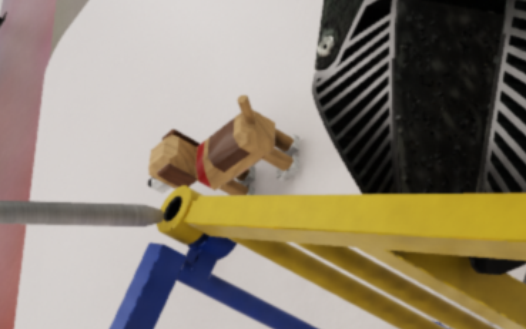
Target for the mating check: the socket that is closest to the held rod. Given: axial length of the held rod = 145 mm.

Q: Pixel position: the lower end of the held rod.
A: [160, 216]
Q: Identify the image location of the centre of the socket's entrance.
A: [172, 208]
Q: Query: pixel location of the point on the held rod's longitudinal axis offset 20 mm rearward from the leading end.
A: [90, 214]
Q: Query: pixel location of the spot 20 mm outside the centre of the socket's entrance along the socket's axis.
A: [110, 175]
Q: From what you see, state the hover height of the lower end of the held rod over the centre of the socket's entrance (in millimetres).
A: 2.2
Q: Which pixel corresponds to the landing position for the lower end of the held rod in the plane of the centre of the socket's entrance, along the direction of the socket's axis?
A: [167, 219]
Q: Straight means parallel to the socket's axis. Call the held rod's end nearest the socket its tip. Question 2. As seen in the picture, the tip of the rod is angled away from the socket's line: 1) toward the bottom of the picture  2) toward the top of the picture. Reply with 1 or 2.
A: 2
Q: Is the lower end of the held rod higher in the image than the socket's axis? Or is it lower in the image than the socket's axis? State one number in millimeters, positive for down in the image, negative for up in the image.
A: +3.1
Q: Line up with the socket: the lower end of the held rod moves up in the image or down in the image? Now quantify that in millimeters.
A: 3.1 mm up
